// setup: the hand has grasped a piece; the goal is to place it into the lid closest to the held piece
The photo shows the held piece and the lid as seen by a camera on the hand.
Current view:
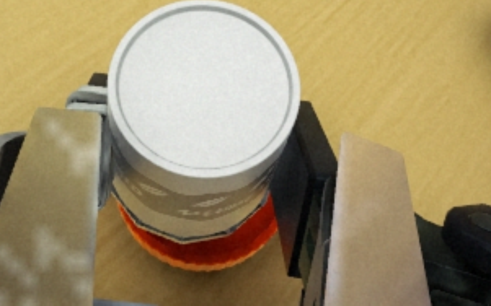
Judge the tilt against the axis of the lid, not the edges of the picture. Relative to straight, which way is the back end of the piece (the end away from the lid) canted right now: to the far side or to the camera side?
Camera side
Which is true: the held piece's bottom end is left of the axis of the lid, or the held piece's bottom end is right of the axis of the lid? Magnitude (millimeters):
left, 4.5 mm
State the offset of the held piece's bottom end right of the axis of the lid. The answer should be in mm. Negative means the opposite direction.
-4.5
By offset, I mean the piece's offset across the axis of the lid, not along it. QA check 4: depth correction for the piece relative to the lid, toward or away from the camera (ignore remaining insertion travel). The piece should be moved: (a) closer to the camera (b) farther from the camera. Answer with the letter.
b
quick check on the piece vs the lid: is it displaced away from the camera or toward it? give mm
toward the camera, 2.2 mm
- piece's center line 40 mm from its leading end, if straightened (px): [204, 74]
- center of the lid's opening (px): [204, 172]
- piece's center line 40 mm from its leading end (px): [201, 99]
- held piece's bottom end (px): [191, 154]
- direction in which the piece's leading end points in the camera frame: [-0.09, 0.45, 0.89]
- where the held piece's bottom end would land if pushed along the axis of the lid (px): [187, 176]
